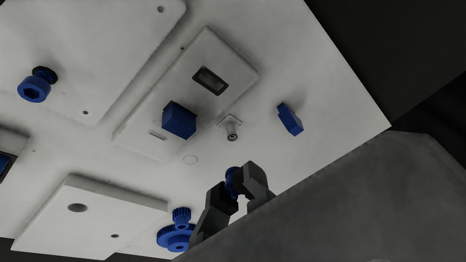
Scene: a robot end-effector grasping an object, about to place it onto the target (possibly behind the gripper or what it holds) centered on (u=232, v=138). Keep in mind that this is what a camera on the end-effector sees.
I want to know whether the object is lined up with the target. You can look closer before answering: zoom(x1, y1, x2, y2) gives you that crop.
zoom(190, 120, 290, 220)
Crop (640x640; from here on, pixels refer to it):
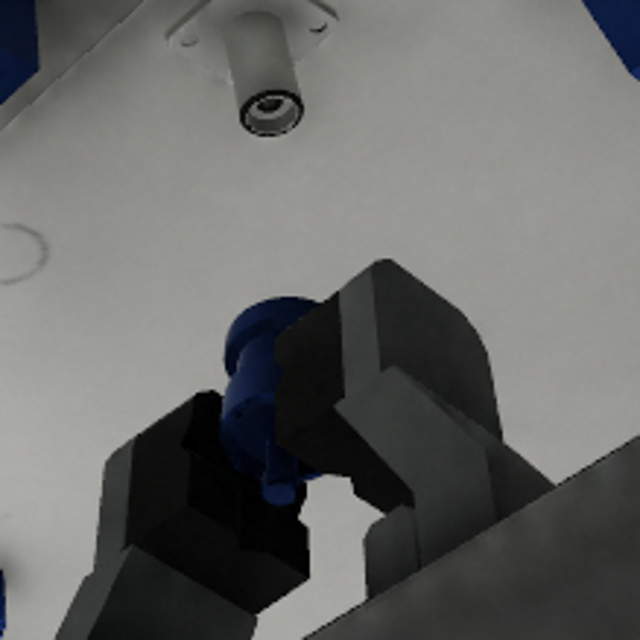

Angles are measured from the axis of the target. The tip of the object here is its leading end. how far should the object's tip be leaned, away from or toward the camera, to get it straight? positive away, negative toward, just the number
-14°

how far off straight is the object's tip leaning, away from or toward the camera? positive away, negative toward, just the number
+14°
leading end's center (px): (290, 343)
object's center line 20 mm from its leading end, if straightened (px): (323, 499)
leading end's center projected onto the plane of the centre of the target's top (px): (246, 137)
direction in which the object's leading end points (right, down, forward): [0.04, -0.53, 0.85]

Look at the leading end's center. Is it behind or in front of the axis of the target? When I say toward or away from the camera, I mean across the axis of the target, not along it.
behind

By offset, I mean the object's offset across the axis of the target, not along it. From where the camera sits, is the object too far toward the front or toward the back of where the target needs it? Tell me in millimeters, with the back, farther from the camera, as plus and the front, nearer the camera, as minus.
+2.8 mm
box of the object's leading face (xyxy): [225, 293, 355, 391]

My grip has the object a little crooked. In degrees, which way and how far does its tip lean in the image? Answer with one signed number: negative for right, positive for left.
-10°

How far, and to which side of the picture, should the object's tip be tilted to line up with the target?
10° to the left
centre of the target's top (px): (272, 115)
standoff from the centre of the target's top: 32.6 mm
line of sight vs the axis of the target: 47 degrees
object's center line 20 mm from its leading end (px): (283, 475)
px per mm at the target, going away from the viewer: 5.3
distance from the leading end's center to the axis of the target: 4.8 mm
